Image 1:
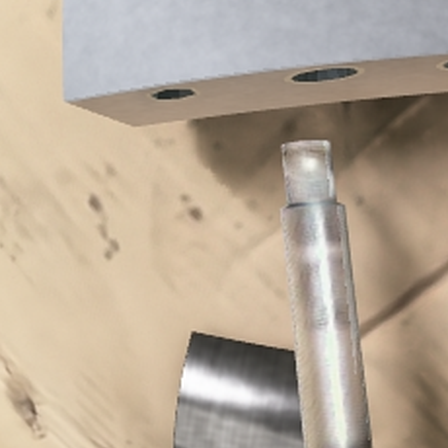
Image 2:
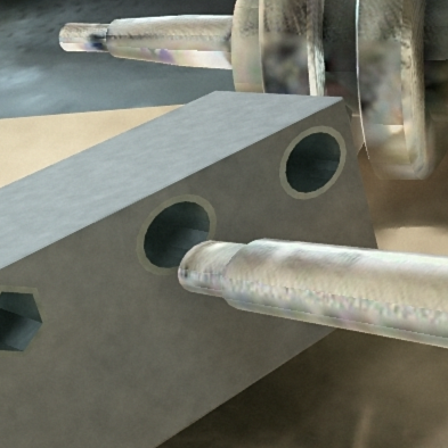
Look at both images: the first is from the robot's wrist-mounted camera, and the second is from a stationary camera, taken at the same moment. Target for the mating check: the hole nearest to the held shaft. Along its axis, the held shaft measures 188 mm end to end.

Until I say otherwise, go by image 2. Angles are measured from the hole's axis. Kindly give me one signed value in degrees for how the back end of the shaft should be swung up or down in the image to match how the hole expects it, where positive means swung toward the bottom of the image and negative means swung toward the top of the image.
+3°
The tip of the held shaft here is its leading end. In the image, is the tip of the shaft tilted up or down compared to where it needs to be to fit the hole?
down
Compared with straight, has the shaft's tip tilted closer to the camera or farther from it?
Farther from the camera.
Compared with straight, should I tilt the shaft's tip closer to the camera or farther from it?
Closer to the camera.
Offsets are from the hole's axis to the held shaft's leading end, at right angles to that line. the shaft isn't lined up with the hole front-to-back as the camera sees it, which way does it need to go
back, away from the camera
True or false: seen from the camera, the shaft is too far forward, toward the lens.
True
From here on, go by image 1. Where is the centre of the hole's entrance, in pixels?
(324, 75)
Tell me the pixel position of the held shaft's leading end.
(305, 142)
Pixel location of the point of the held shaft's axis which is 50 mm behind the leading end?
(326, 339)
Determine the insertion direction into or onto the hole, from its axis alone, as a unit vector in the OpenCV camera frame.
[-0.10, -0.99, 0.03]
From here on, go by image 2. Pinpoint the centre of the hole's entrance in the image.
(177, 234)
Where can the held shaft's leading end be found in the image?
(203, 266)
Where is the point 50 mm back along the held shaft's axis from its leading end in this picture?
(389, 291)
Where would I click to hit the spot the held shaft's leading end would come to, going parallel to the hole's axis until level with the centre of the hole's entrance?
(153, 254)
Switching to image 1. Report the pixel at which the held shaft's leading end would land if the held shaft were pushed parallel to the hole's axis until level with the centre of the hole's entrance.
(298, 79)
